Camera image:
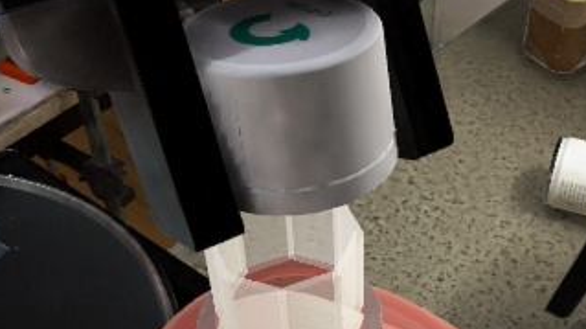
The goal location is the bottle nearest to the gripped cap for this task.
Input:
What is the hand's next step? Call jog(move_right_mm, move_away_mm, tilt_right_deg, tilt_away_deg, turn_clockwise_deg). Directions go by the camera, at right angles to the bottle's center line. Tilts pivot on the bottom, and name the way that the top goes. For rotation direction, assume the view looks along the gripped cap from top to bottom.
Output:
jog(-3.2, -2.9, 5, -11, 0)

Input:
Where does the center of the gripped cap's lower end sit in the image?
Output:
(298, 160)

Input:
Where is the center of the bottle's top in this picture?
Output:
(282, 234)

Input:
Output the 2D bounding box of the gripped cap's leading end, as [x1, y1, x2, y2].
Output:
[196, 112, 397, 217]

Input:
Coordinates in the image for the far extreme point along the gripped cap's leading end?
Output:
(296, 112)

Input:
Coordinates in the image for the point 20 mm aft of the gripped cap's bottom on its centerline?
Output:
(280, 44)

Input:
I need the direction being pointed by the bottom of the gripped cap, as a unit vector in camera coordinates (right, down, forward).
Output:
[0.01, 0.83, 0.56]

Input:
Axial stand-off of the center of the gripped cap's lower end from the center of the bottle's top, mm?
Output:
14 mm

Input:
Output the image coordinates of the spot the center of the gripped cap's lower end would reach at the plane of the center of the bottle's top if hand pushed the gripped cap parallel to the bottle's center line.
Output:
(301, 220)
